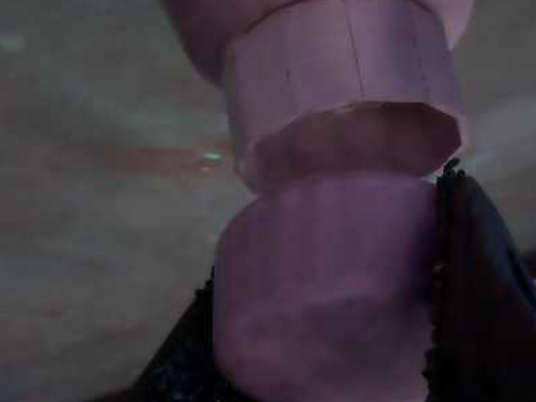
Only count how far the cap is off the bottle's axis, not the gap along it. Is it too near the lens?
No
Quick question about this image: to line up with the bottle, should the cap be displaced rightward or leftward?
It should be displaced rightward.
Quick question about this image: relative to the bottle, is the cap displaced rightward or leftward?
It's displaced leftward.
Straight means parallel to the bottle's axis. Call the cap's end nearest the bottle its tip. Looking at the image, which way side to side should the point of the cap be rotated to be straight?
Left
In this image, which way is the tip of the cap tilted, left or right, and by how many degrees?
Right, 4 degrees
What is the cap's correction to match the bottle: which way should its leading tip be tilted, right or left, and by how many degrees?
Left, 4 degrees
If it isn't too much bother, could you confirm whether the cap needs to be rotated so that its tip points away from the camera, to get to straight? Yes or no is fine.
No
